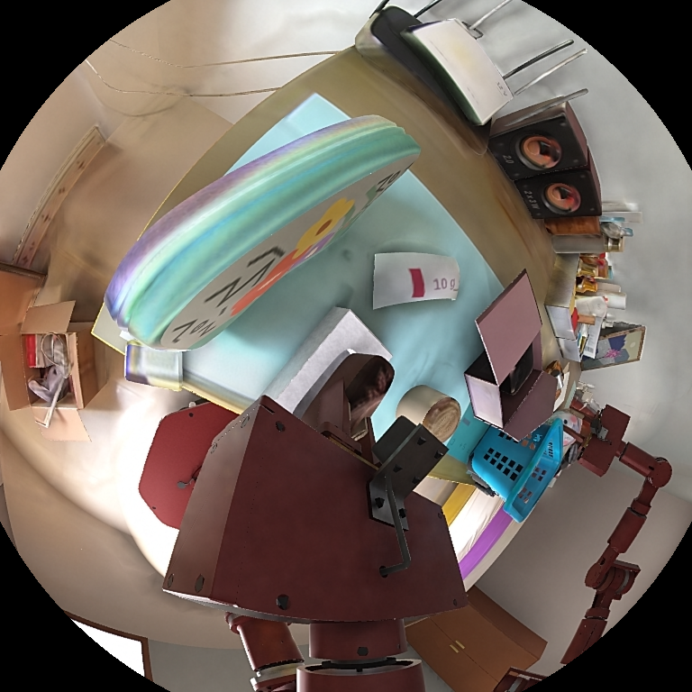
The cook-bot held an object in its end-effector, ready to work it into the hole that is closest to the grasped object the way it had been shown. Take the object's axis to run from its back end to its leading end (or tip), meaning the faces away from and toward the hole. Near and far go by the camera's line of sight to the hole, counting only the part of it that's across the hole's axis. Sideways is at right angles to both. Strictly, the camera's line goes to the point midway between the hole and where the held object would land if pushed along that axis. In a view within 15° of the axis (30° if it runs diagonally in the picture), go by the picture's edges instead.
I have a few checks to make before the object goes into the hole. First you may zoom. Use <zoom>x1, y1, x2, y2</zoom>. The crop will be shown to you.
<zoom>260, 330, 400, 470</zoom>
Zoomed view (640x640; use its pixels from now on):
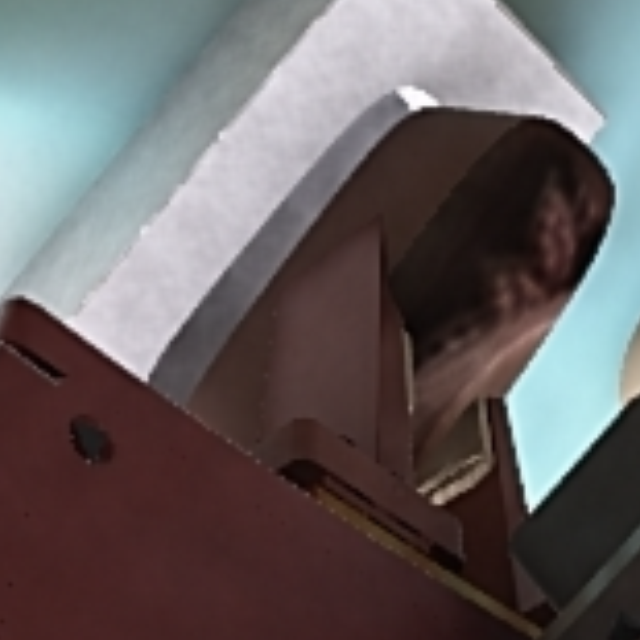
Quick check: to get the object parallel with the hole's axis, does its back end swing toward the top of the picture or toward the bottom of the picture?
Down
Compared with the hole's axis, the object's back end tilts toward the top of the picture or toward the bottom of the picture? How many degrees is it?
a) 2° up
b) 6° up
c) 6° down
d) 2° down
b
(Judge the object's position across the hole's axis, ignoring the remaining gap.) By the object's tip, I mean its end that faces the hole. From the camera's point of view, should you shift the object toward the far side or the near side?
The near side
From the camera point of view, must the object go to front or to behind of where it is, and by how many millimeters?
To front, 2.1 mm
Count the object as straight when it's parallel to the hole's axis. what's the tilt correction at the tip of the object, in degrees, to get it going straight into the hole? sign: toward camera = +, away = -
+8°
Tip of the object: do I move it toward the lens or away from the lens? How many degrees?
Toward the lens, 8°
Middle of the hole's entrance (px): (308, 278)
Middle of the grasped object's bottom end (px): (343, 304)
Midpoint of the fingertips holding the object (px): (381, 301)
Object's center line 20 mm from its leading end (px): (391, 328)
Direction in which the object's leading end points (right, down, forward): [-0.43, -0.03, 0.90]
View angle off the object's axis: 26°
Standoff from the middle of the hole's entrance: 11.2 mm
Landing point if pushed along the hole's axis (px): (317, 282)
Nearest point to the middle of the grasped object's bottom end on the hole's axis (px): (333, 300)
